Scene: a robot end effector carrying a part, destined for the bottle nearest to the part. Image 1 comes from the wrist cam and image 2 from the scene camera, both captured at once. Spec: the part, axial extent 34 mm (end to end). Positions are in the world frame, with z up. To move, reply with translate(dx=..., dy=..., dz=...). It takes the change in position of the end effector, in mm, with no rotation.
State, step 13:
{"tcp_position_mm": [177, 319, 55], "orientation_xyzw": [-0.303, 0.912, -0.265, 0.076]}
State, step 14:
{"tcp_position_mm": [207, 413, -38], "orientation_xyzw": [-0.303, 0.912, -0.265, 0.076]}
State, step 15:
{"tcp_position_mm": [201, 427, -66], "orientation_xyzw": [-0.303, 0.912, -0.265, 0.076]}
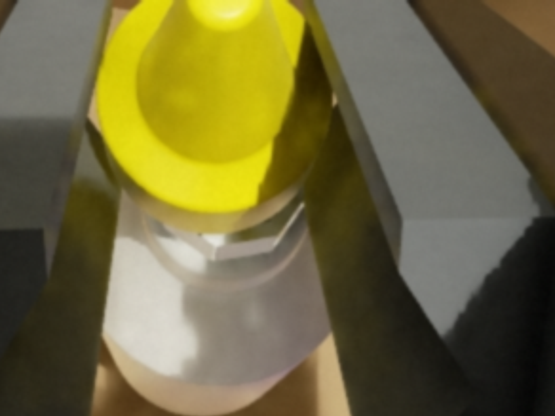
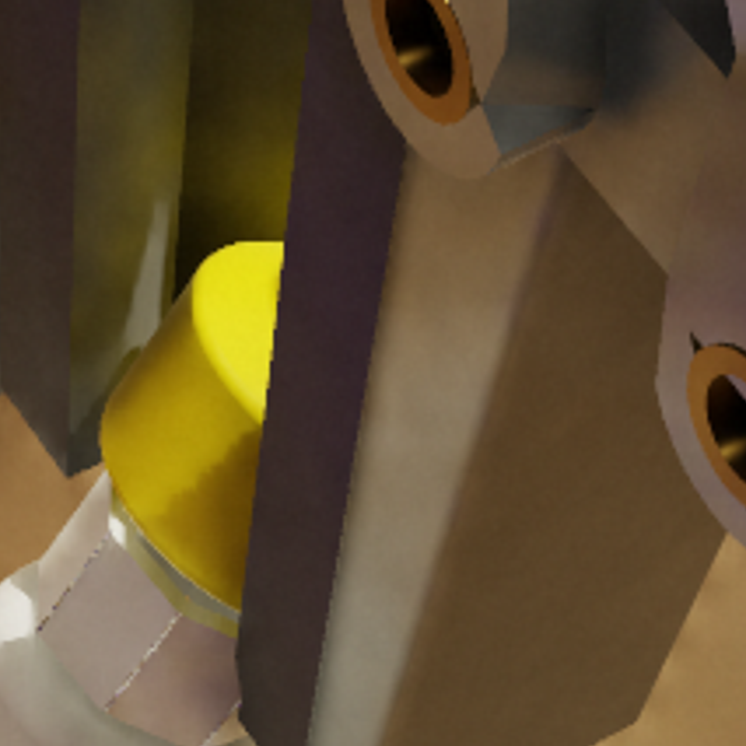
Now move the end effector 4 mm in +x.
translate(dx=4, dy=0, dz=0)
